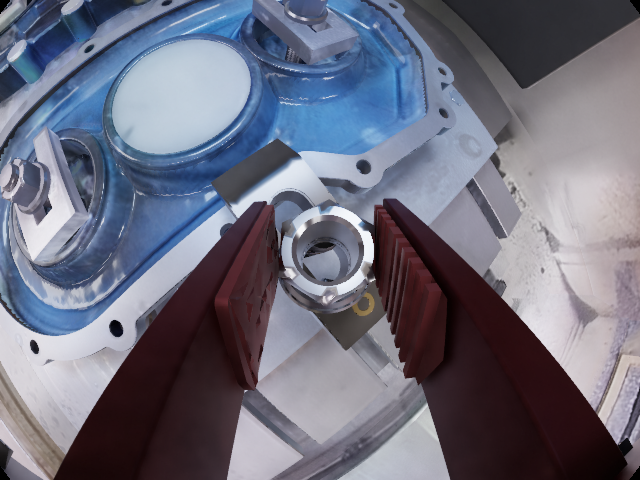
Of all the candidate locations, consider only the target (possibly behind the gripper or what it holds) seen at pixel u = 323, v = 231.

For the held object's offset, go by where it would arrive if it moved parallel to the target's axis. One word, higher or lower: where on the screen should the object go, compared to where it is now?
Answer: higher
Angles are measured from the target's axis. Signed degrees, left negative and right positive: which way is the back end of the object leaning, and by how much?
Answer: -13°
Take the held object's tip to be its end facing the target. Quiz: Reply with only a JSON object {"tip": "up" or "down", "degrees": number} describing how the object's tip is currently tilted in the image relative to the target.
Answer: {"tip": "down", "degrees": 7}
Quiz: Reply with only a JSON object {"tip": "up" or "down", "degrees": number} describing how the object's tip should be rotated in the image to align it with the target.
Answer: {"tip": "up", "degrees": 7}
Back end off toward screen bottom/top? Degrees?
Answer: Toward screen top, 7°
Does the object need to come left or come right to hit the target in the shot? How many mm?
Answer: Right, 0.6 mm
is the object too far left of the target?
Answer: yes
